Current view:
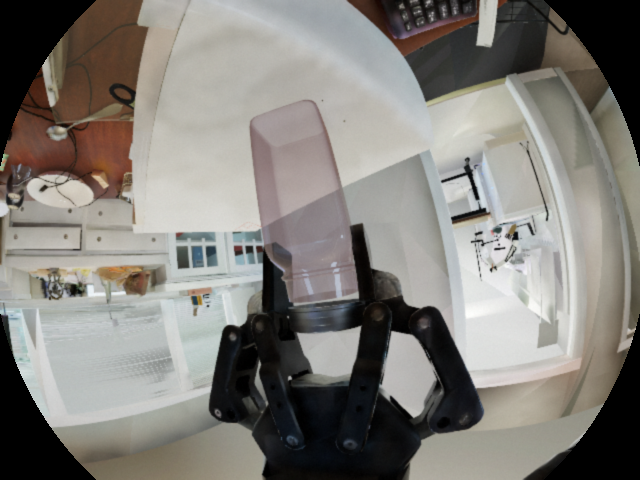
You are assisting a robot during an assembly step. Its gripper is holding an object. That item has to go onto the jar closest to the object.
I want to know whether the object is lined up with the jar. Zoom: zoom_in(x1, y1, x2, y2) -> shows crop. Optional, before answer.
zoom_in(250, 260, 400, 410)
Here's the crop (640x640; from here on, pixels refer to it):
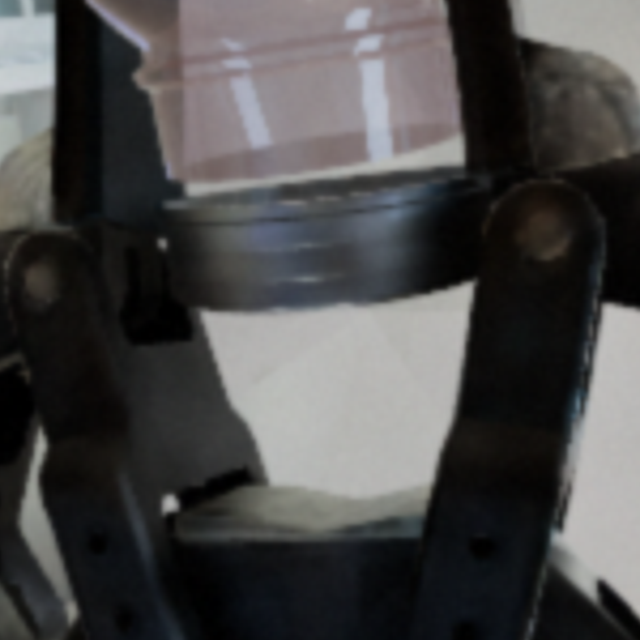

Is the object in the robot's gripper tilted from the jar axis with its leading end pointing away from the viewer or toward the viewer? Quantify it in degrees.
away, 5°

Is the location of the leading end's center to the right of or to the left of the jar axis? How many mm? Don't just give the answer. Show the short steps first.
Leading end at [325, 186], jar at [318, 152]
Gap along the axis ≈ 4.6 mm
Pushed straight on, it lands at [319, 150]
Its miss has a component of 1.7 px to the right
Scale that way ≈ 8.14 px/mm
Offset = 1.7 / 8.14 = 0.2 mm
Final answer: right, 0.2 mm

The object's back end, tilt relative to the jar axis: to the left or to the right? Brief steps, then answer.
Leading end at [325, 186]
10 mm back along its center line: [335, 264]
If it were straight, that would be at [338, 262]
The difference has a component of 3.5 px to the left
At about 8.05 px/mm, that's 3.5 / 8.05 = 0.4 mm
Its back end leans asin(0.4 / 10) = 2° that way, so its leading end points to the right
Final answer: left
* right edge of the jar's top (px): [468, 125]
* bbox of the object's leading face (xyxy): [151, 162, 501, 208]
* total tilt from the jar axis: 6°
